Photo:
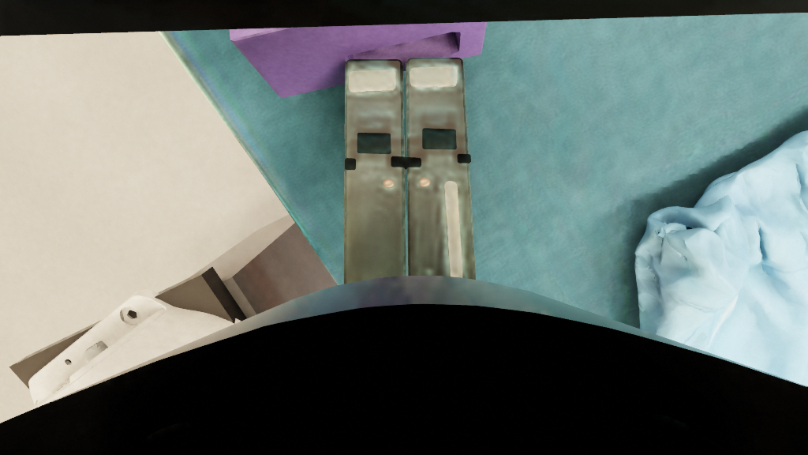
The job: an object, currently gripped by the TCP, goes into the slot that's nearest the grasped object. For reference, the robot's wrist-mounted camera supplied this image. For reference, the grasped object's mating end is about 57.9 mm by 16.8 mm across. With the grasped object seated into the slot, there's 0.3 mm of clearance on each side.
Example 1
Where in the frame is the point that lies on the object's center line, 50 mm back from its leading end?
(405, 160)

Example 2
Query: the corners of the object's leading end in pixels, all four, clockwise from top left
(345, 57), (462, 55), (458, 73), (350, 75)

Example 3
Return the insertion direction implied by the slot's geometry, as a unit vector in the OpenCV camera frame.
[-0.17, -0.97, 0.18]

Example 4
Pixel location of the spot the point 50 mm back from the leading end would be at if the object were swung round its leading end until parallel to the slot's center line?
(421, 159)

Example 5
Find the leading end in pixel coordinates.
(404, 65)

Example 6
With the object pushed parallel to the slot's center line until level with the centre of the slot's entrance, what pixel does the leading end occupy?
(401, 51)

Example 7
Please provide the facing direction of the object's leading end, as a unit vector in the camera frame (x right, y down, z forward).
[-0.01, -0.98, 0.17]

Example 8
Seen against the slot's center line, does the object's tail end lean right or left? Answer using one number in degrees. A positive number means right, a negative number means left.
-9

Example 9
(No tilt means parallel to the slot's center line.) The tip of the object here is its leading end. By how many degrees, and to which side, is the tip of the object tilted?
9° to the right

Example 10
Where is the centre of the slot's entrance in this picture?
(403, 54)

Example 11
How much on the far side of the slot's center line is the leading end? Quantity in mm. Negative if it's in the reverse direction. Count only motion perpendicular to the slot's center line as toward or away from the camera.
-2.5

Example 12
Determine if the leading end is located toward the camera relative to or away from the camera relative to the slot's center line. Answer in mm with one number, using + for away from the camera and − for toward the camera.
-2.5

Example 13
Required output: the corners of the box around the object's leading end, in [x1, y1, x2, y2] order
[345, 55, 462, 75]

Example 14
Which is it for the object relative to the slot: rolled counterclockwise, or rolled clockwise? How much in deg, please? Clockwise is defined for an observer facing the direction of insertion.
clockwise, 5°

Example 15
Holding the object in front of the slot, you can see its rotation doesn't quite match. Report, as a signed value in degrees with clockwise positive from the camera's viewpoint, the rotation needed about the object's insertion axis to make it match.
-5 degrees

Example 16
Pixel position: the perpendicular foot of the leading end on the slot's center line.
(406, 68)
